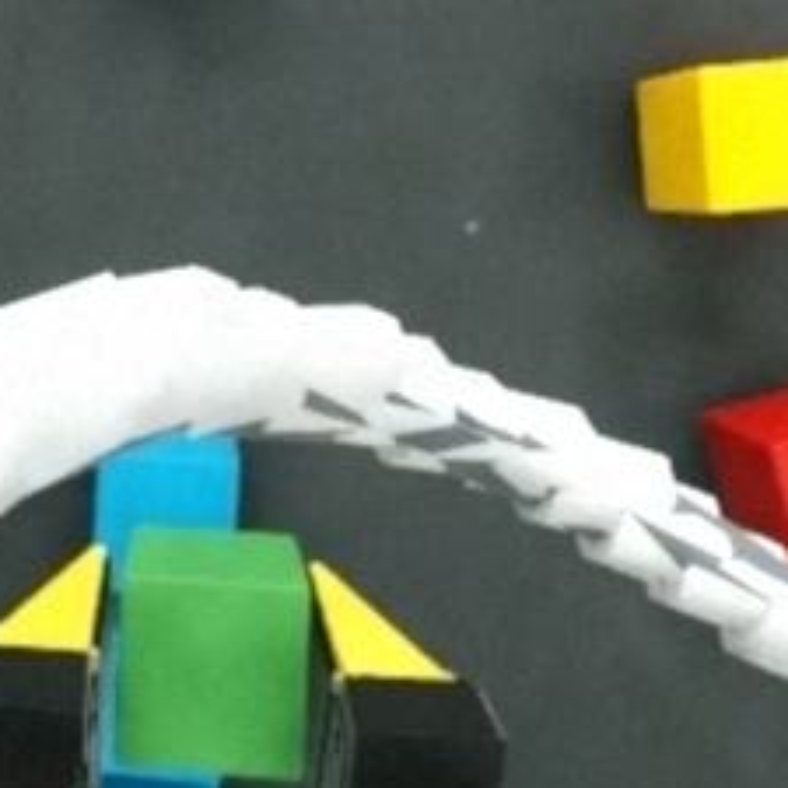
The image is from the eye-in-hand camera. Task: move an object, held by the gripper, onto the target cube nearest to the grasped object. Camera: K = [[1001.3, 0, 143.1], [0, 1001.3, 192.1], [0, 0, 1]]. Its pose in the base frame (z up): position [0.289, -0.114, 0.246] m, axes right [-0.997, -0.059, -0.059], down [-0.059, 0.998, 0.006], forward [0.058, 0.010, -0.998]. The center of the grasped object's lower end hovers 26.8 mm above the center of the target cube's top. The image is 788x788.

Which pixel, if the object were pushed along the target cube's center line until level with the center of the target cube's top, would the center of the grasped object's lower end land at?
(209, 557)
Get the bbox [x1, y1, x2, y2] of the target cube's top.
[90, 451, 239, 603]
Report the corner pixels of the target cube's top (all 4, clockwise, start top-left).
(98, 451), (239, 462), (230, 603), (90, 591)
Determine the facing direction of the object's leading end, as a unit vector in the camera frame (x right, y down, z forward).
[0.06, 0.06, 1.00]
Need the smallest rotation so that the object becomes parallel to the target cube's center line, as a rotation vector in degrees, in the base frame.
[-4, 0, 0]
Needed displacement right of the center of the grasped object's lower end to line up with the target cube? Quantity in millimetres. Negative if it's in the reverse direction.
-9.8
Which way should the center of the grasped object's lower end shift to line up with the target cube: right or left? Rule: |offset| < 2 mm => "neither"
Left
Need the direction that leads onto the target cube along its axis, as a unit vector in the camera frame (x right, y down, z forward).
[0.06, -0.01, 1.00]
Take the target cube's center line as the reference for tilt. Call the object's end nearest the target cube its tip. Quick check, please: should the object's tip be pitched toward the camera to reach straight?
Yes
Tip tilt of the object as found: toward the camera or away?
As found, the tip is tilted 4° away from the camera.
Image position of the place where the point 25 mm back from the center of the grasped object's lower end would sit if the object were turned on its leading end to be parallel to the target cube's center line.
(211, 675)
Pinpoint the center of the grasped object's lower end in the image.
(210, 610)
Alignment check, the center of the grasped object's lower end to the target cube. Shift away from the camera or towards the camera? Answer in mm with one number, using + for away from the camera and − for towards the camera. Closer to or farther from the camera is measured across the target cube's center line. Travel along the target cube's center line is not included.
-5.9
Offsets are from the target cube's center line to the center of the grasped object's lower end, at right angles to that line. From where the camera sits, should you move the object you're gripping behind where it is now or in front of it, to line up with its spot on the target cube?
In front
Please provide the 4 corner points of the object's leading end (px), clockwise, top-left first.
(134, 523), (293, 534), (287, 699), (126, 687)
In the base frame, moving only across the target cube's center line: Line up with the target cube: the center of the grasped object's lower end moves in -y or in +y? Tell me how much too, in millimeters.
-y, 5.7 mm
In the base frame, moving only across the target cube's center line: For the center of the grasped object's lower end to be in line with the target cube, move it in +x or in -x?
+x
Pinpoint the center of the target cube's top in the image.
(164, 527)
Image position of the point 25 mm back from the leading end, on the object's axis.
(211, 665)
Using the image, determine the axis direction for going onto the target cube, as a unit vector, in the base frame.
[0.00, 0.00, -1.00]
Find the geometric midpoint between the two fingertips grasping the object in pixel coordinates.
(210, 608)
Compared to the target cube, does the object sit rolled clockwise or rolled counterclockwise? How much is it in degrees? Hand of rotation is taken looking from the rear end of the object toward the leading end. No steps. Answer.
Counterclockwise, 1°
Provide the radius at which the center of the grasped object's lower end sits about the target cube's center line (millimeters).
11.5 mm
